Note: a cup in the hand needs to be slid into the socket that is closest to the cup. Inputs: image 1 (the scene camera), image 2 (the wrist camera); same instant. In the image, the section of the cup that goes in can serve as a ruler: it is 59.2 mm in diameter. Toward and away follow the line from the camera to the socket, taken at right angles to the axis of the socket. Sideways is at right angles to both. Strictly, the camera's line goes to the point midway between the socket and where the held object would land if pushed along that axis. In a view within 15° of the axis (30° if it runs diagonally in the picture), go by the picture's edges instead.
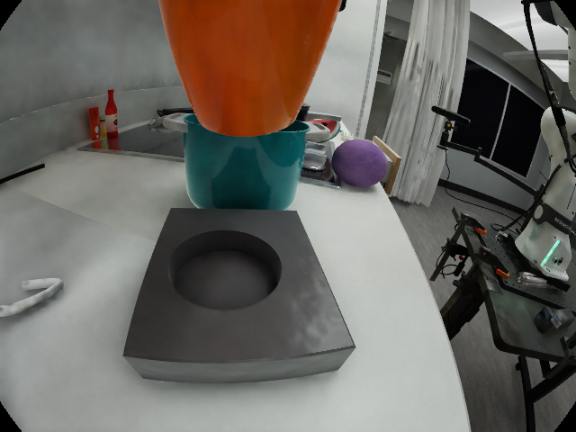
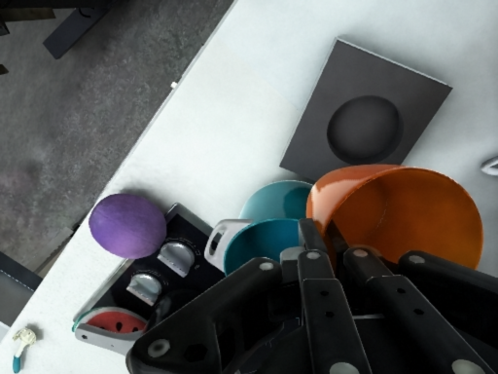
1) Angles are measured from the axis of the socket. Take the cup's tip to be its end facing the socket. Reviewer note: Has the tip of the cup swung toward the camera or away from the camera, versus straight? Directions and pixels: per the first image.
The tip has swung 20° away from the camera.

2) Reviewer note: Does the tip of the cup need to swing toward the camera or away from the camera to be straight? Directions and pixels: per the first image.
The tip needs to swing 20° toward the camera.

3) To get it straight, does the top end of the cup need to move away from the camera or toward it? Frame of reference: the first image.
Away

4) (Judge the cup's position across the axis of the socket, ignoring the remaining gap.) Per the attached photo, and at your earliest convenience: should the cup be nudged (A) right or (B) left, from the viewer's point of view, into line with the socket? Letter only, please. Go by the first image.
B

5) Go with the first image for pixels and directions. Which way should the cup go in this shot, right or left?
It should go left.

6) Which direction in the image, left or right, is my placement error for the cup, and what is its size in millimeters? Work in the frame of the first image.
Right, 8.3 mm

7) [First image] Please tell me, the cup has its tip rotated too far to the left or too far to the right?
Too far to the right.

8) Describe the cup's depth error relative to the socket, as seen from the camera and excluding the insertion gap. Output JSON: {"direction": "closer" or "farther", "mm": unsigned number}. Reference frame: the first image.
{"direction": "farther", "mm": 33.3}
